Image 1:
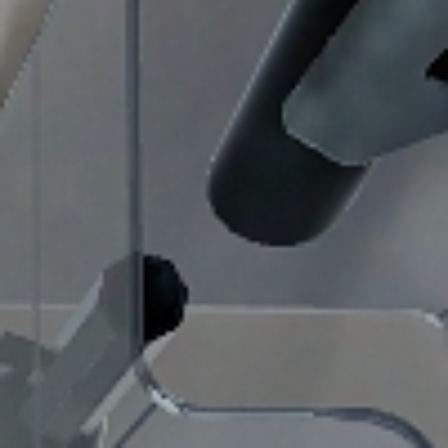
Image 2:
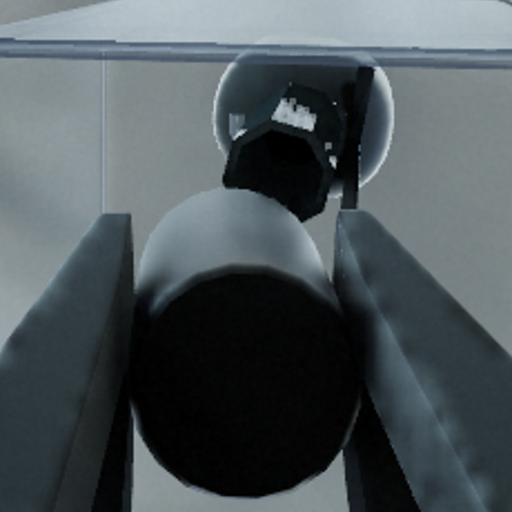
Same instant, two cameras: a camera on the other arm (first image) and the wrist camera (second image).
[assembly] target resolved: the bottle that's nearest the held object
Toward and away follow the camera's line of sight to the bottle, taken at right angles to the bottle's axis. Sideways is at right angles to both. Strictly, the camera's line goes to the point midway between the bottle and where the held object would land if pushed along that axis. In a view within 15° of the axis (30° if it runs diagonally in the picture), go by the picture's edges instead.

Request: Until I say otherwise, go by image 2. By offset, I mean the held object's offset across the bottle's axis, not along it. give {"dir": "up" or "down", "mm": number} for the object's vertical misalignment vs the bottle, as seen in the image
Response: {"dir": "down", "mm": 5}
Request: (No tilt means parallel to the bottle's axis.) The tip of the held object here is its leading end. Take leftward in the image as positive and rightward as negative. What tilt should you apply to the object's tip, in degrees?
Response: -8.9°
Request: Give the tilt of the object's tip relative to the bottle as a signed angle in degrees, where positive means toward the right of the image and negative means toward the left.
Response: -8.9°
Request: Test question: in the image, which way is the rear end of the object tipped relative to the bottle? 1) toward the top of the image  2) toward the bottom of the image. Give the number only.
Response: 1
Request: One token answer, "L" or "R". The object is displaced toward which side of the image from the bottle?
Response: L
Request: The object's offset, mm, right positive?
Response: -3 mm
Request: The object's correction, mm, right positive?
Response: 3 mm
